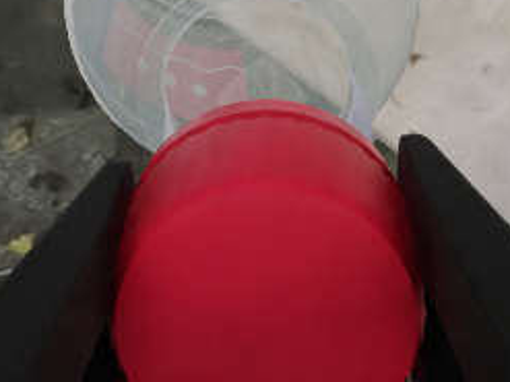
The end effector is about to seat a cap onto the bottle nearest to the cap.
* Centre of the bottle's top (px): (269, 146)
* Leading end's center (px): (267, 228)
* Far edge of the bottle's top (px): (283, 241)
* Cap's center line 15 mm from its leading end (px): (266, 310)
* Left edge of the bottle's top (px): (163, 164)
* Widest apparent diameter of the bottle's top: 211 px
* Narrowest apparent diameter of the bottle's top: 192 px
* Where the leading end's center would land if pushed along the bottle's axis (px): (264, 204)
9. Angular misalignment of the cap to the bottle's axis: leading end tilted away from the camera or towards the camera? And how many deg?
Away, 1°
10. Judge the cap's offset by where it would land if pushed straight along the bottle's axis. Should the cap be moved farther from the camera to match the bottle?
No
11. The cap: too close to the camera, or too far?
Too far
